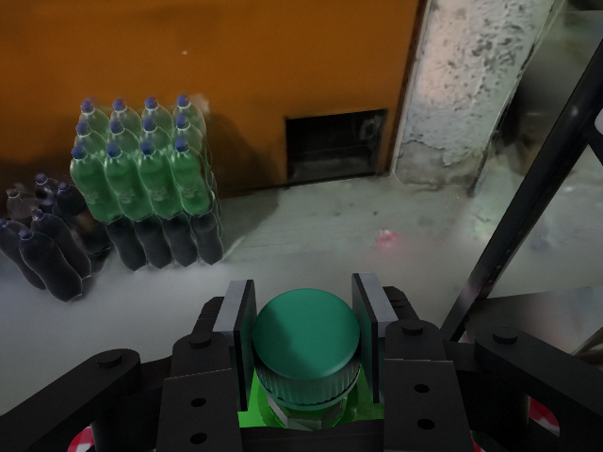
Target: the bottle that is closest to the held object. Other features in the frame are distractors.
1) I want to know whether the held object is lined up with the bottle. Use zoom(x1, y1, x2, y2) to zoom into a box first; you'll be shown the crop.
zoom(230, 260, 400, 430)
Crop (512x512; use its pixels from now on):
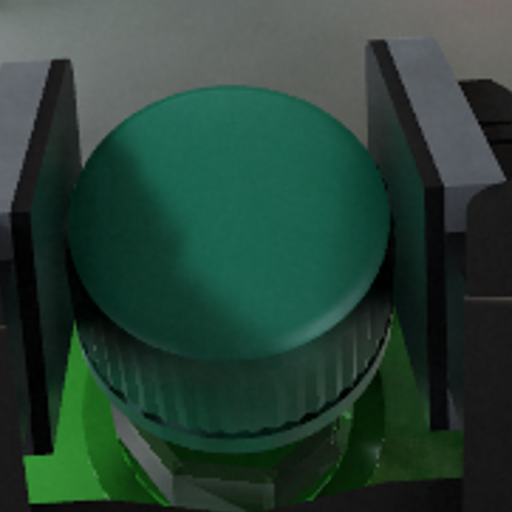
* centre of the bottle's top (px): (234, 356)
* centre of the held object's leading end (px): (233, 301)
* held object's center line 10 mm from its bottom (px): (230, 246)
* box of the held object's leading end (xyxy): [77, 169, 392, 453]
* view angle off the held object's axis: 30°
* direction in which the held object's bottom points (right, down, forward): [0.04, 0.71, 0.70]
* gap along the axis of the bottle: 5 mm
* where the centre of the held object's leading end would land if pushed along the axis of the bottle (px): (233, 320)

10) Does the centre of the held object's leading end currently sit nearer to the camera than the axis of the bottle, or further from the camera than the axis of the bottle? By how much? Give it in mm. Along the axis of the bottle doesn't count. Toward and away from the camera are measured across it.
4 mm further

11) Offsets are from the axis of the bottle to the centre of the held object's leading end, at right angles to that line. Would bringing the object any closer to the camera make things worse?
No

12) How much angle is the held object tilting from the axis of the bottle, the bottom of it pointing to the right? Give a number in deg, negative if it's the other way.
+2

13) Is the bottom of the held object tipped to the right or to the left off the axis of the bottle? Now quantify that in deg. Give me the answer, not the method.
2° right

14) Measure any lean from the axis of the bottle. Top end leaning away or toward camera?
away
